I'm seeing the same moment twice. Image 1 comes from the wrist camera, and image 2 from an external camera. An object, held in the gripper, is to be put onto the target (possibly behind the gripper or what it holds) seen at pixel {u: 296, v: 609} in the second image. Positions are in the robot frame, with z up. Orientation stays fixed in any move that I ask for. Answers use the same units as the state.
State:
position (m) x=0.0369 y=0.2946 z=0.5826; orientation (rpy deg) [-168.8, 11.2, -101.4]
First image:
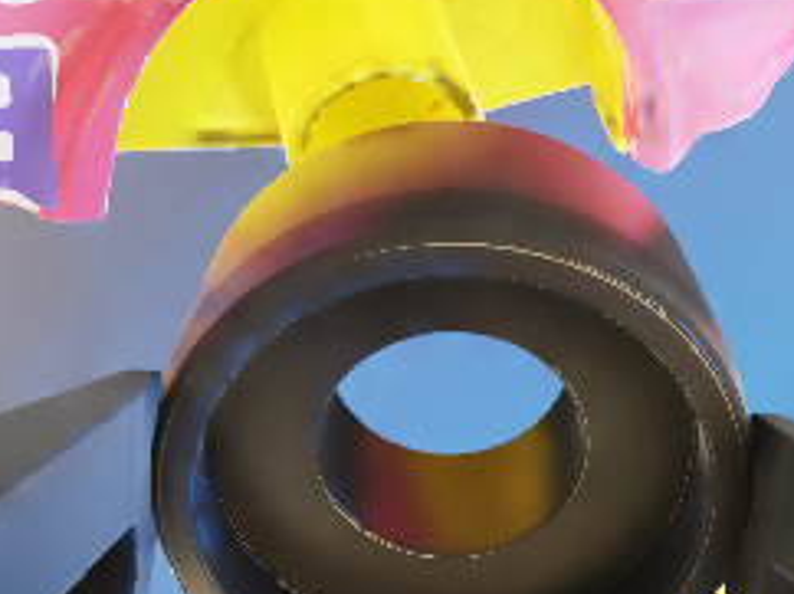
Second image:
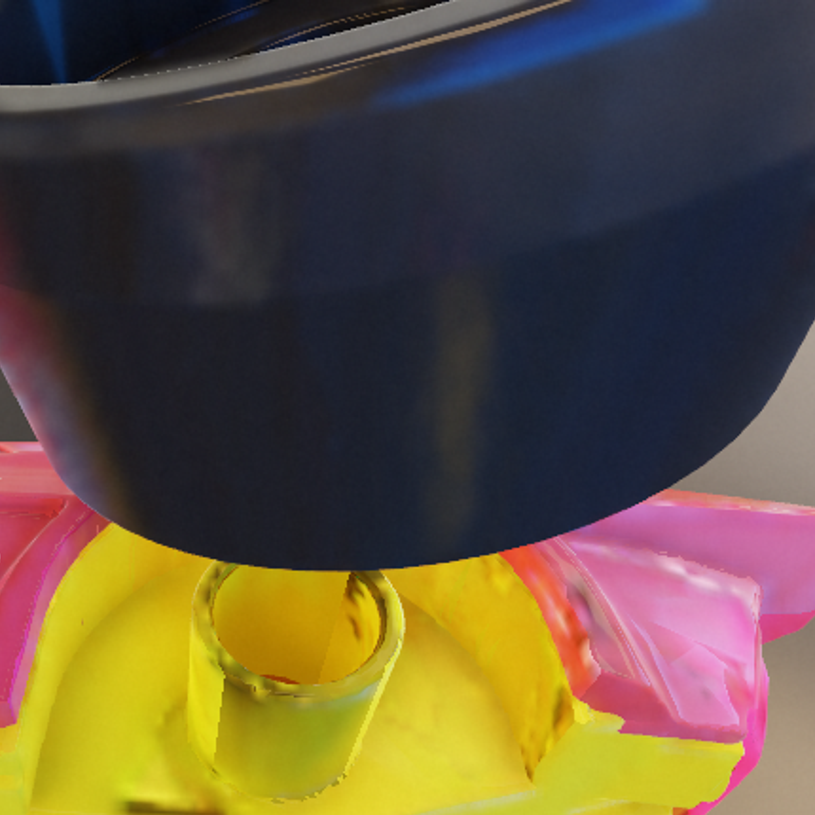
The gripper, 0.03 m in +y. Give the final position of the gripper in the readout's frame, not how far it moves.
x=0.0369 y=0.3246 z=0.5826
